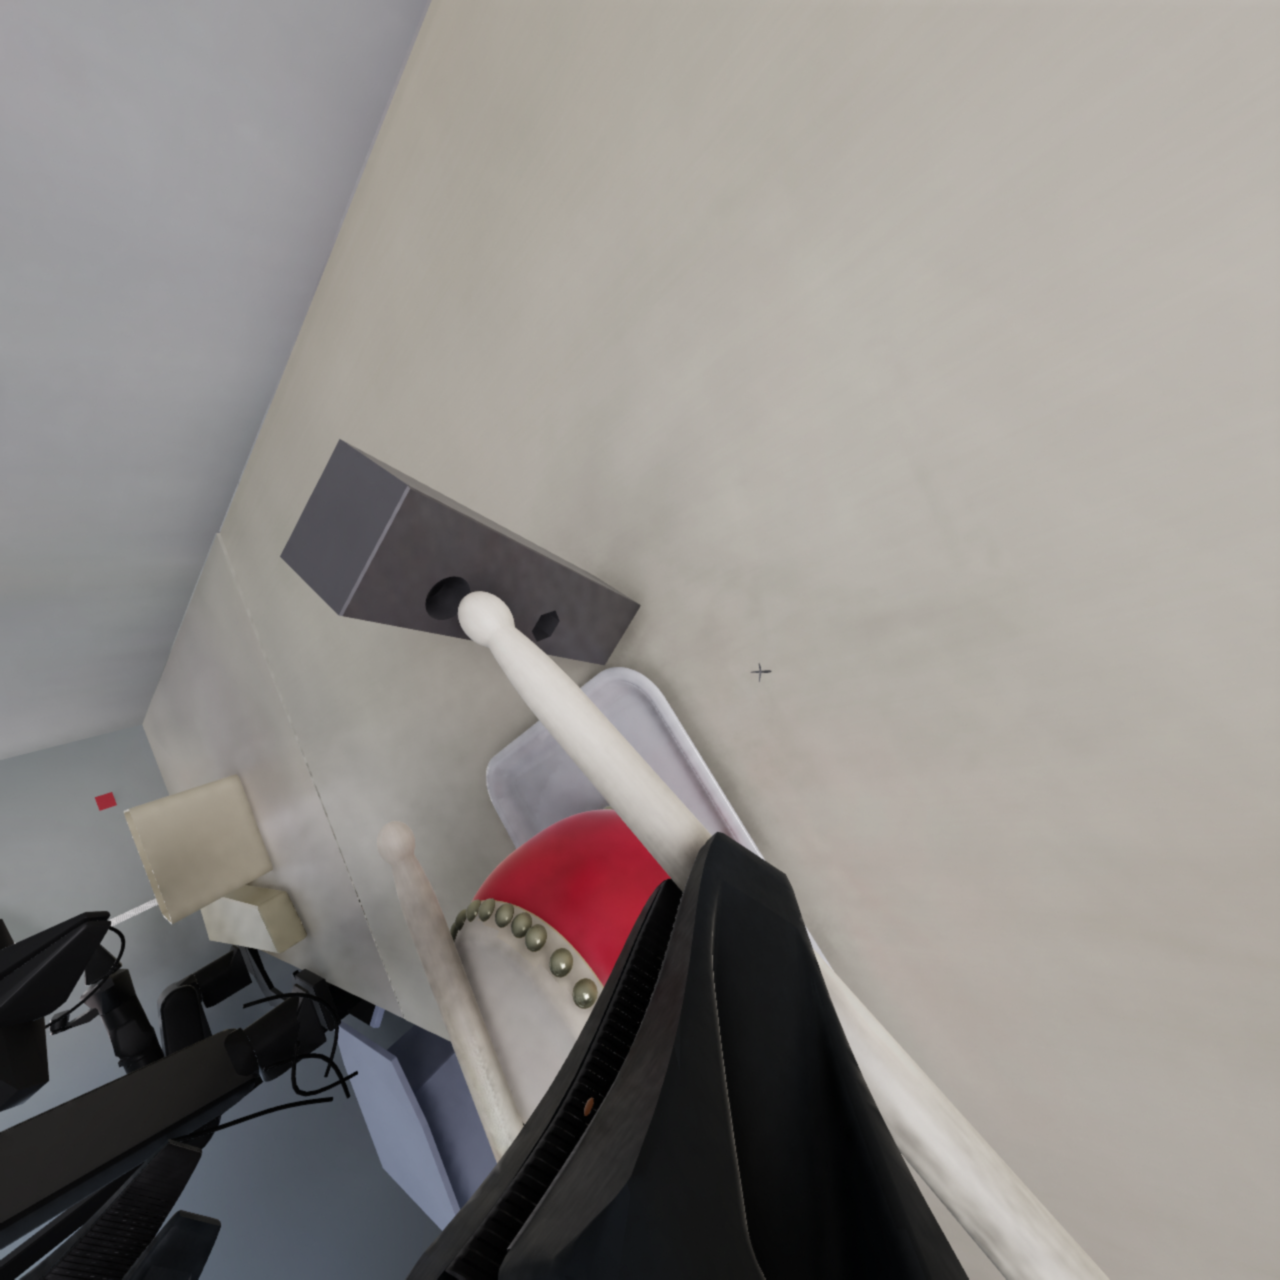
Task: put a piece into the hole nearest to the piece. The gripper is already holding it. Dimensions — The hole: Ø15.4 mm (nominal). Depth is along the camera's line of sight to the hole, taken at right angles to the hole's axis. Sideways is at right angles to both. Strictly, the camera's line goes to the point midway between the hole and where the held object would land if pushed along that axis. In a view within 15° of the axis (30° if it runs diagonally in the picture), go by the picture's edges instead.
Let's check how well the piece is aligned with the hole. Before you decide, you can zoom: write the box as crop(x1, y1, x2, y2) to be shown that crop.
crop(400, 490, 590, 680)
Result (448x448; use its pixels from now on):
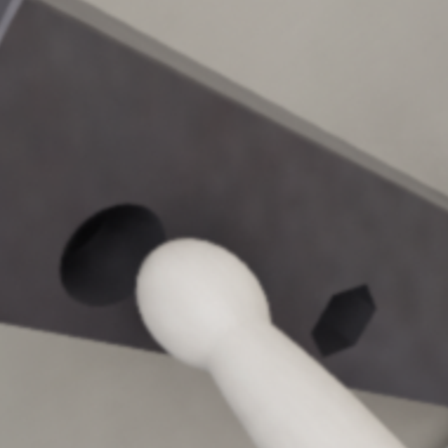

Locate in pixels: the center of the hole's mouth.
(114, 256)

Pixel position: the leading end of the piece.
(160, 255)

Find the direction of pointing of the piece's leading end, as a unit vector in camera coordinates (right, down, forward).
[-0.67, -0.68, 0.29]

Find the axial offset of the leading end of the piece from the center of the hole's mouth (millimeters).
5.8 mm

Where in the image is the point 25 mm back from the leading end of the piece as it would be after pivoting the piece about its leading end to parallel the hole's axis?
(284, 352)

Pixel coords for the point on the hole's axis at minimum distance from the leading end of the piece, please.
(140, 277)

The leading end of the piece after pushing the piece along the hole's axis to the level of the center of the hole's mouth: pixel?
(134, 234)

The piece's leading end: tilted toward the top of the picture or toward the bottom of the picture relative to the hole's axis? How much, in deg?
Up, 9 deg

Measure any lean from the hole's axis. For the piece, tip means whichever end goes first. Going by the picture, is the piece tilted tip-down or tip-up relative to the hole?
tip-up

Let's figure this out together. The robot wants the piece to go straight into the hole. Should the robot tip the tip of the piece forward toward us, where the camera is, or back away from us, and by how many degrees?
Back away from us, 9 degrees.

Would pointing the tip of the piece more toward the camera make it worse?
Yes

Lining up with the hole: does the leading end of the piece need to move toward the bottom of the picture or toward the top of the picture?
Down

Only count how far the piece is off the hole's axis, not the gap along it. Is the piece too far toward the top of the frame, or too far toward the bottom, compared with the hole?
Too far toward the top

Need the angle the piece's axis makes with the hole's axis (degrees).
13 deg
